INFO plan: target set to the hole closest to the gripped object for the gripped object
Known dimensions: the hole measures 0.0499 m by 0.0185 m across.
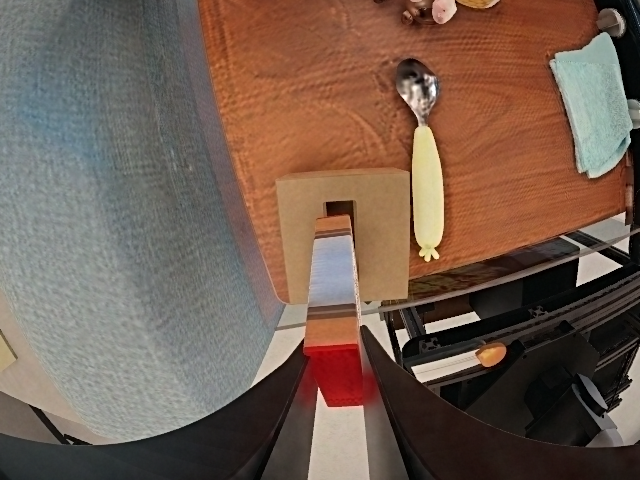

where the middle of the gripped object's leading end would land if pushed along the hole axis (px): (339, 247)
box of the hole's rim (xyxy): [322, 200, 359, 284]

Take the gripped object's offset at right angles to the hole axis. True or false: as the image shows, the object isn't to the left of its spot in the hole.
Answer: False

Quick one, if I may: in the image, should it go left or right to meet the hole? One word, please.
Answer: right

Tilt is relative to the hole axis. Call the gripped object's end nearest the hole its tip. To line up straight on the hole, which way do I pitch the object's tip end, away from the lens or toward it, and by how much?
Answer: Away from the lens, 19°

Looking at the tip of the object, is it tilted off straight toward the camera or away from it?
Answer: Toward
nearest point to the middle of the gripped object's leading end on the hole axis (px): (342, 250)

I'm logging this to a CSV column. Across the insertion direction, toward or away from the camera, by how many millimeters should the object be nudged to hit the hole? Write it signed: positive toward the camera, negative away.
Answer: 1.6

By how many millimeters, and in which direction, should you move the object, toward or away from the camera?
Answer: 1.6 mm toward the camera

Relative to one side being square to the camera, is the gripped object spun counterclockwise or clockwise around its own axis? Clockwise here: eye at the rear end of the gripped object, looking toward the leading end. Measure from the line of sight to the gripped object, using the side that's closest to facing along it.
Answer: counterclockwise
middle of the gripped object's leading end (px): (339, 253)
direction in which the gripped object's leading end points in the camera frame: [0.04, -0.59, 0.81]
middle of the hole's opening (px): (341, 244)

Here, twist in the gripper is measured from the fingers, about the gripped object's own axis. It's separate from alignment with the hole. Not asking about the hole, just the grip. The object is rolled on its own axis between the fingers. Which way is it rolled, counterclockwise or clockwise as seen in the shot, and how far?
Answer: Counterclockwise, 7°

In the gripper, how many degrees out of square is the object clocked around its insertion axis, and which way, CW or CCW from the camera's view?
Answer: 7° CCW

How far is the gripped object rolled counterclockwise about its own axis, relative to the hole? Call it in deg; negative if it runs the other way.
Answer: 5
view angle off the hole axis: 18 degrees
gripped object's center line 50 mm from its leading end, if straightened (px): (340, 298)
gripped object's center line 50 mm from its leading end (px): (339, 329)
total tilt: 19 degrees
